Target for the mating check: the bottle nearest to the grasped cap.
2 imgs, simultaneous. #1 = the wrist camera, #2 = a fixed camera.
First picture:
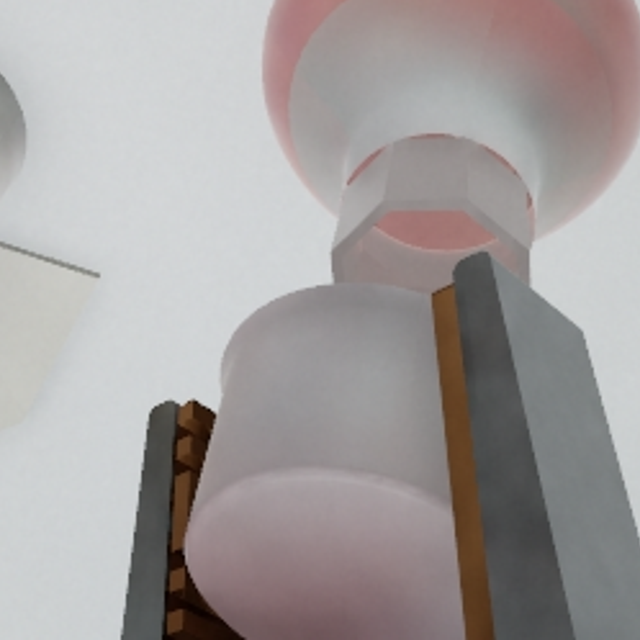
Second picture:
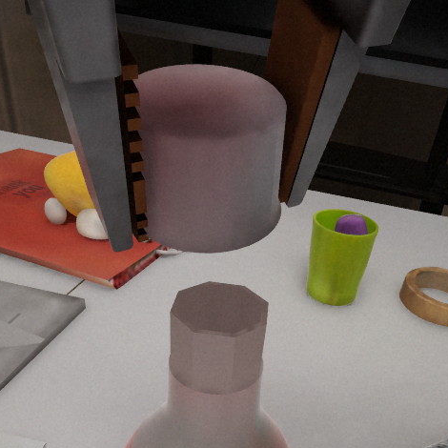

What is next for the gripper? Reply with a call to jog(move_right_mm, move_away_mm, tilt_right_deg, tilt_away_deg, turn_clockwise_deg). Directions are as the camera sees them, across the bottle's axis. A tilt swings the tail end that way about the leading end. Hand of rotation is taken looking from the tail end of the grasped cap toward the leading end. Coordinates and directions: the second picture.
jog(4.4, -1.0, 4, 13, 0)
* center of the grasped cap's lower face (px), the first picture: [372, 400]
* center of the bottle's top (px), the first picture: [429, 287]
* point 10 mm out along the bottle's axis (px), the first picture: [425, 330]
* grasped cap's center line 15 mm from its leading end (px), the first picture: [355, 519]
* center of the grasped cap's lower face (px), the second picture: [207, 204]
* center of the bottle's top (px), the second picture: [220, 306]
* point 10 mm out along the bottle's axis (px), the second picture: [223, 270]
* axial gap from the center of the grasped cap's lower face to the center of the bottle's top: 25 mm
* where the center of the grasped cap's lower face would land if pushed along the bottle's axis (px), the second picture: [202, 303]
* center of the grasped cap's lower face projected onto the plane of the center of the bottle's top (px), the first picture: [390, 283]
